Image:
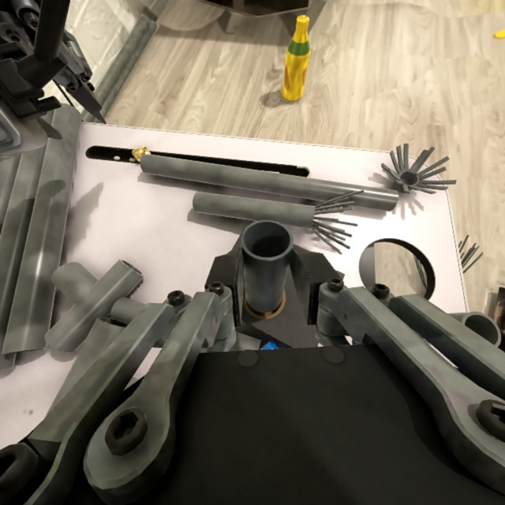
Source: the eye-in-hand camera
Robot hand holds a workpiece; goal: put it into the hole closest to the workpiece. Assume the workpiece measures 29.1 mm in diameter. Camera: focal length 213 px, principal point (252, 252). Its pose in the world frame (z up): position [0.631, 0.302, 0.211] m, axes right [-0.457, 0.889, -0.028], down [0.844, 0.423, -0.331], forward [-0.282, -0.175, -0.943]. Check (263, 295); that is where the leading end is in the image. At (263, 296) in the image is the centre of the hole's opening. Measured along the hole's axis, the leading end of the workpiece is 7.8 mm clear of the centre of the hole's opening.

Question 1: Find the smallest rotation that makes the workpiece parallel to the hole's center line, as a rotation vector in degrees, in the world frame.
[-8, 15, 0]
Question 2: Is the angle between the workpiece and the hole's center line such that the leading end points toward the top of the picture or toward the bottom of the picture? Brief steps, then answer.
Leading end at (263, 295)
50 mm back along its center line: (265, 261)
If it were straight, that would be at (265, 283)
The difference has a component of 22.9 px toward the top of the picture
At about 1.57 px/mm, that's 22.9 / 1.57 = 14.6 mm
Its upper end leans asin(14.6 / 50) = 17° that way, so its leading end points toward the bottom of the picture
Final answer: down
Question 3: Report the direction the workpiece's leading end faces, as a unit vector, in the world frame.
[0.26, 0.13, -0.96]
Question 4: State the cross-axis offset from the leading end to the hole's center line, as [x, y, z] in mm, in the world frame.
[-0.3, 0.0, 0.0]
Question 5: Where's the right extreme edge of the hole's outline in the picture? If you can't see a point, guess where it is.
(283, 296)
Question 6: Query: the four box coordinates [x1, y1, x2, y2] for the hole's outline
[244, 277, 283, 316]
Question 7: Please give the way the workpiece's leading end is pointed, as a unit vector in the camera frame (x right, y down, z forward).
[0.02, 0.59, 0.81]
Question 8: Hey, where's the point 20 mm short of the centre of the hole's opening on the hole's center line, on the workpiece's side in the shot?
(264, 292)
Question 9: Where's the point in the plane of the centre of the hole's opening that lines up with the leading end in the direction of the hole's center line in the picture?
(263, 296)
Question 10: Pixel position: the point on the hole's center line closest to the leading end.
(264, 295)
